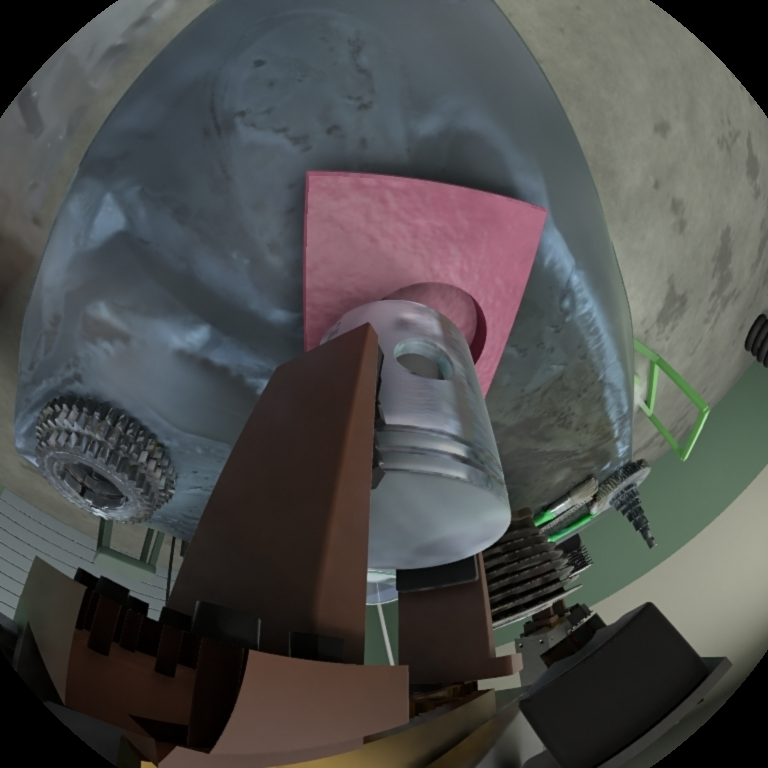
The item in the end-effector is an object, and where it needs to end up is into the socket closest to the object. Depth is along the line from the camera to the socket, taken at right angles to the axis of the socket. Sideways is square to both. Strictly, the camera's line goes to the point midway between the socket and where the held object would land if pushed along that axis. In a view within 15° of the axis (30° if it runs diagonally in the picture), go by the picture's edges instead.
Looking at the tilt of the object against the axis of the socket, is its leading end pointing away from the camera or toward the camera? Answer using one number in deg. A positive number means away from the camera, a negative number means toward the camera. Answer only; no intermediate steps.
5
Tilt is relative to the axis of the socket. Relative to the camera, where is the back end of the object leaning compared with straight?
Toward the camera
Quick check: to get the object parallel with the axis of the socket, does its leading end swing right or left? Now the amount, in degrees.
12° left
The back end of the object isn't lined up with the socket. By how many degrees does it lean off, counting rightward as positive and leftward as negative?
-12°
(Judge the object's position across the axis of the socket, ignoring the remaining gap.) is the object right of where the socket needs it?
no
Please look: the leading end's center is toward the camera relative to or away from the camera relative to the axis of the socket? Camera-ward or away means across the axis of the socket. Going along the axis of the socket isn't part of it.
toward
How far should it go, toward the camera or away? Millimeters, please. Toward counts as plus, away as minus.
-6.5 mm
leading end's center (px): (393, 370)
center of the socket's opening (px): (423, 347)
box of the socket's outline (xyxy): [352, 281, 486, 399]
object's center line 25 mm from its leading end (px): (392, 421)
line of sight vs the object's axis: 38°
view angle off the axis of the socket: 38°
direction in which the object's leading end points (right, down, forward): [0.04, -0.65, 0.76]
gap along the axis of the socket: 13.9 mm
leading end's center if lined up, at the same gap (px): (433, 368)
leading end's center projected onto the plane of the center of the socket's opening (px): (386, 349)
